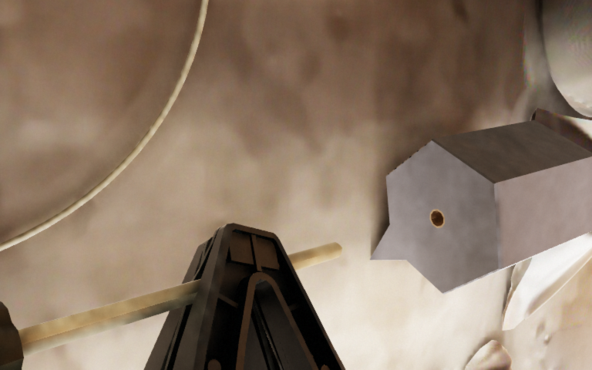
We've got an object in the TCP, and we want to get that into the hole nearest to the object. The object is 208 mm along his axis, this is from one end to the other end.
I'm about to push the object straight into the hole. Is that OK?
No. Tilt the object's back end 14.8° further from the camera, pivoting on its leading end. Shift the object 0.4 cm further from the camera. Then push it straight in.
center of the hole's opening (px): (437, 218)
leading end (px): (342, 247)
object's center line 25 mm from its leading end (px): (272, 268)
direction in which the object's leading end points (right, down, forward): [0.65, -0.09, 0.75]
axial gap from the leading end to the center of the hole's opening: 3.9 cm
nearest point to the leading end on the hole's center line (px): (332, 250)
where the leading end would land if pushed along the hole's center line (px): (447, 215)
